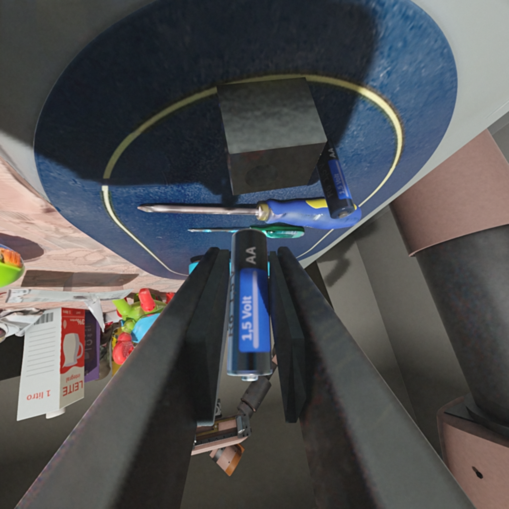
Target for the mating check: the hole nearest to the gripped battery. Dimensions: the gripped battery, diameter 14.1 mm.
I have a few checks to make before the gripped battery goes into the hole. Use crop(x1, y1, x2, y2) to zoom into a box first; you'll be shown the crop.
crop(90, 120, 360, 390)
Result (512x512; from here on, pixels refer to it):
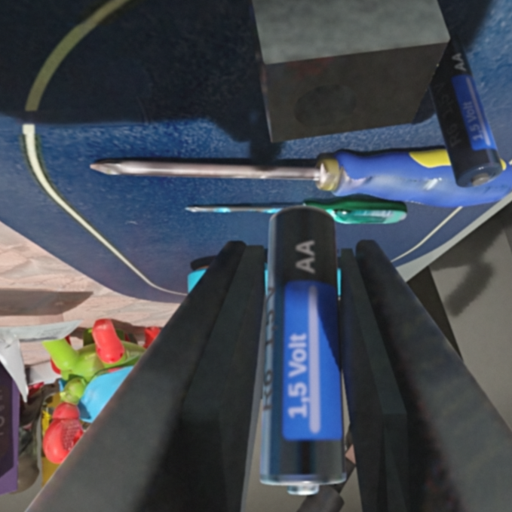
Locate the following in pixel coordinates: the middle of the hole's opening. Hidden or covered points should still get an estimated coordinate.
[325, 106]
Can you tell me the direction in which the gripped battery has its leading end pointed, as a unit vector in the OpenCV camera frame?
[-0.01, -0.90, 0.43]
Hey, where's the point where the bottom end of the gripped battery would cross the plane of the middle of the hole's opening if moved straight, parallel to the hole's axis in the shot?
[279, 103]
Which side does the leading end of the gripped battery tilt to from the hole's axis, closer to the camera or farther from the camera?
Farther
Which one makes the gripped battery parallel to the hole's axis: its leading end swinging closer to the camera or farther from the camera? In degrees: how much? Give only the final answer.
Closer, 10.5 degrees
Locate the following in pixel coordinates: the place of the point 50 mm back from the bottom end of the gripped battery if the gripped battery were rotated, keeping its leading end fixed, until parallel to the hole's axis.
[351, 477]
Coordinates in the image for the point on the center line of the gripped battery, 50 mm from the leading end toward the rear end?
[303, 490]
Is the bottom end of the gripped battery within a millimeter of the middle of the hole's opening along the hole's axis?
No
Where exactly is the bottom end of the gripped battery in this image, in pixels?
[302, 221]
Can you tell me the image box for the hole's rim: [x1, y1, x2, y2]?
[293, 84, 357, 126]
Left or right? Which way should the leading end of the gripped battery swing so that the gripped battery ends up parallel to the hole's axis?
Left
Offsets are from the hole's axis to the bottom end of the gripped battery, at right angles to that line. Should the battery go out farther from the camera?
Yes
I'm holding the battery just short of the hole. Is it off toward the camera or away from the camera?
It's off toward the camera.
